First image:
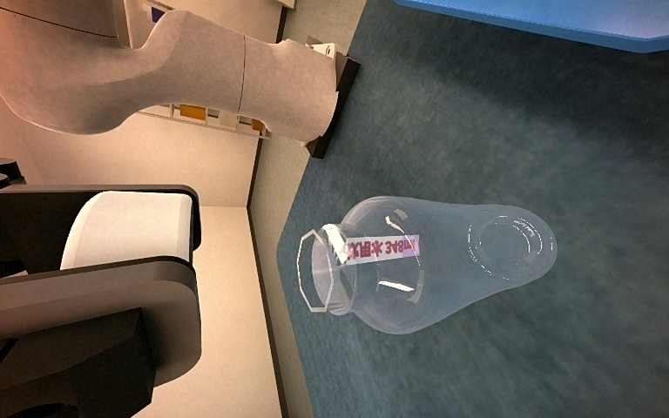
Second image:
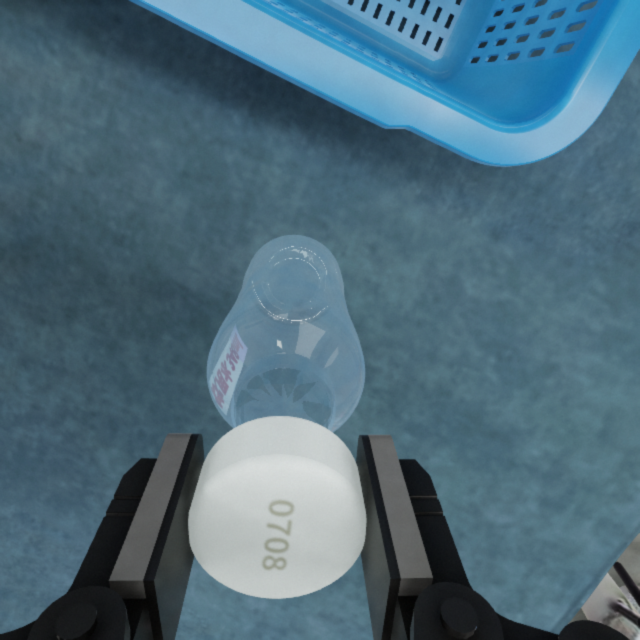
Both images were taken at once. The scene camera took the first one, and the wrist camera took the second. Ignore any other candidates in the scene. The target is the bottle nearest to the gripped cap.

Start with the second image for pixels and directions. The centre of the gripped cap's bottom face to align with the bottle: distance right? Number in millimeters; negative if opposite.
-0.7
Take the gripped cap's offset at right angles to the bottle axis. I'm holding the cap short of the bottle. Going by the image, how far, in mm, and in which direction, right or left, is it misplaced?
0.7 mm, right
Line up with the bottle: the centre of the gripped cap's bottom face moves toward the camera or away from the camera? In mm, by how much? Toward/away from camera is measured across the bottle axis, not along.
away, 8.8 mm
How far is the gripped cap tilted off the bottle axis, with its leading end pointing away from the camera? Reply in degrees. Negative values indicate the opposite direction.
0
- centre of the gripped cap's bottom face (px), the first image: (191, 263)
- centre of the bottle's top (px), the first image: (312, 270)
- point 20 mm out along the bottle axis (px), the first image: (255, 278)
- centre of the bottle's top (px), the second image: (282, 425)
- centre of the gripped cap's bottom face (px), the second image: (280, 480)
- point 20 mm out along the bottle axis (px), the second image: (278, 465)
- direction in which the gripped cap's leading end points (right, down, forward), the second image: [-0.04, -0.35, 0.94]
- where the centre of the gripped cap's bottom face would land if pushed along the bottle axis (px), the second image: (286, 400)
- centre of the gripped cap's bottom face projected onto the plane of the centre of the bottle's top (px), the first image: (318, 251)
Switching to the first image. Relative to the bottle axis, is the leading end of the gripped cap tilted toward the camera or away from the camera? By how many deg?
0°
